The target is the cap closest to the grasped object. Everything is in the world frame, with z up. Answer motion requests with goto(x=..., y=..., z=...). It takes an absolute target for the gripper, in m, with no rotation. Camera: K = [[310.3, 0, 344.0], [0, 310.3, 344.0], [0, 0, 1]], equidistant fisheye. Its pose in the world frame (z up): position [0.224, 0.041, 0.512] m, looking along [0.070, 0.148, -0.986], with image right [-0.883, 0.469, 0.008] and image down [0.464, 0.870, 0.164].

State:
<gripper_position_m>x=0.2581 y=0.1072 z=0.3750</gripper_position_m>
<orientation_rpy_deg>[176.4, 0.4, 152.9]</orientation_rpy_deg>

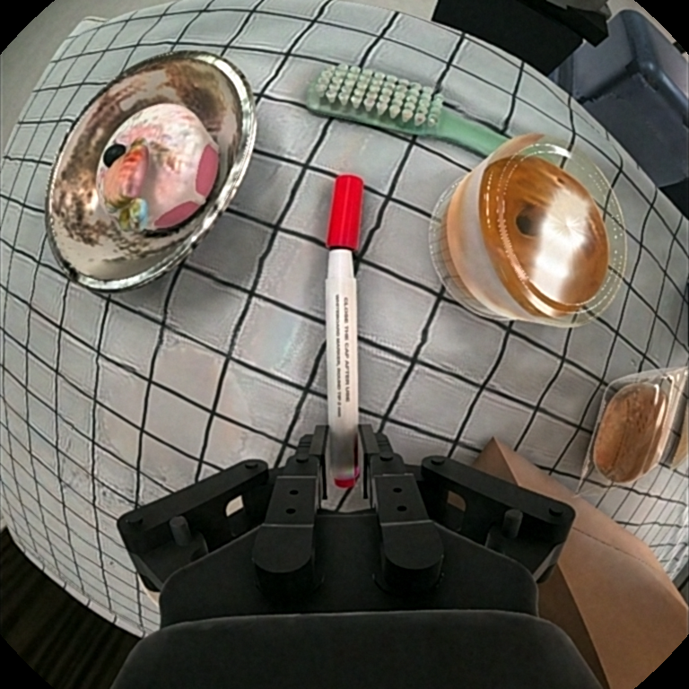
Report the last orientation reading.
[176.4, 0.4, 152.9]
